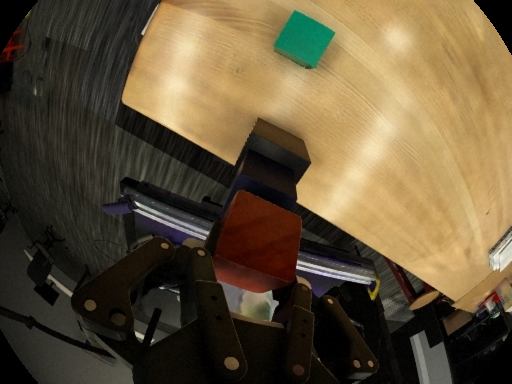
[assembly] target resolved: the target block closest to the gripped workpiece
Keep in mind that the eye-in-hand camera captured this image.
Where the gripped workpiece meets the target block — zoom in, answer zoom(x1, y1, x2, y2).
zoom(180, 140, 370, 330)
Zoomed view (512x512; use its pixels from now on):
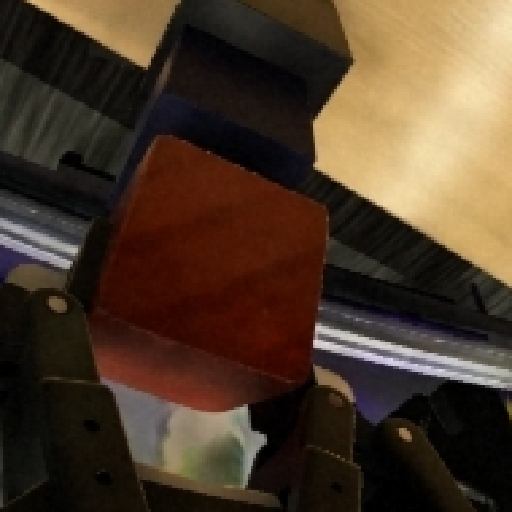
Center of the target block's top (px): (204, 186)
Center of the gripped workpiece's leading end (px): (210, 213)
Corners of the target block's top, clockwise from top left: (162, 89), (317, 161), (238, 263), (103, 207)
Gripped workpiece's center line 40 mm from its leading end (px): (175, 341)
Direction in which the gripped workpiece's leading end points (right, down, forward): [0.22, -0.73, 0.65]
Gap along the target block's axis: 11 mm
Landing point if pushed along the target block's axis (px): (213, 190)
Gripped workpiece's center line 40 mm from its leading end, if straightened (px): (194, 325)
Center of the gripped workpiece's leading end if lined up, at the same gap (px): (201, 209)
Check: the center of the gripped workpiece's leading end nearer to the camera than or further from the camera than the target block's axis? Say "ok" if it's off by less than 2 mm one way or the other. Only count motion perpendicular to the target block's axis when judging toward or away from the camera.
ok
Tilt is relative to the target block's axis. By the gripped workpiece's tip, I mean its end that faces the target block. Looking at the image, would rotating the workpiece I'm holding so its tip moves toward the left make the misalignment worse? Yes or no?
No
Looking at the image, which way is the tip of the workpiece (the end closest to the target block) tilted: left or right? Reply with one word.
right
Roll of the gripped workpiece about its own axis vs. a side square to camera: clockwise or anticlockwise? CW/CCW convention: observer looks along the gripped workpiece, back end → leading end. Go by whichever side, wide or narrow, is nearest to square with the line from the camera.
Clockwise
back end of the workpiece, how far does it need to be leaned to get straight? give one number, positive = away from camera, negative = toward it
-15°
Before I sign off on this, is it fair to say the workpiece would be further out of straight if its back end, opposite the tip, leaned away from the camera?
Yes
